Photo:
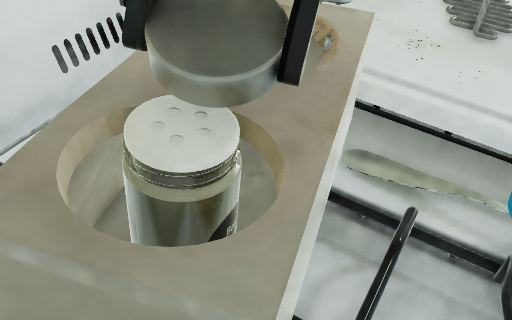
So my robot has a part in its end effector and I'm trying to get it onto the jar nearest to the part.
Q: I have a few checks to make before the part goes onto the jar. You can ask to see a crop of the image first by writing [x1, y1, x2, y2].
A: [110, 0, 420, 310]
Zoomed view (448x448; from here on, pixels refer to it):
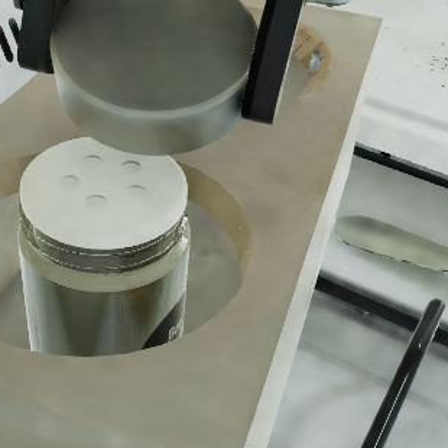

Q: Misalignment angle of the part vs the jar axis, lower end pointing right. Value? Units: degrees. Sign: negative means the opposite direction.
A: 3.8

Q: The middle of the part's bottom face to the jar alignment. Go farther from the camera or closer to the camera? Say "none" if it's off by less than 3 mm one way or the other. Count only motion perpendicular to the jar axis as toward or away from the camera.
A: closer

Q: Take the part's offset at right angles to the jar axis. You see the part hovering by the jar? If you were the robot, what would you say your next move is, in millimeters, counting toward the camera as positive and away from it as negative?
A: +8 mm

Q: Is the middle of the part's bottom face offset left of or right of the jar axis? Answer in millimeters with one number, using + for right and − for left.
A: 12

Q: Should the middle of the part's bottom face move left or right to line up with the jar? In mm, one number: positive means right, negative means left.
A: -12

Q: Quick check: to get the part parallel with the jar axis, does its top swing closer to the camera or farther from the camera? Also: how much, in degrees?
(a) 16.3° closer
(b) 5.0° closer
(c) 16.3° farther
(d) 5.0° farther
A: c
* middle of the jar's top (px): (104, 180)
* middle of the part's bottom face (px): (157, 79)
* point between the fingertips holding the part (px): (150, 102)
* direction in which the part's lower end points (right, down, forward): [-0.03, 0.54, 0.84]
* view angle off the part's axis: 44.2°
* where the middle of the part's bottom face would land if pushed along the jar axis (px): (154, 161)
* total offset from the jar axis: 14 mm
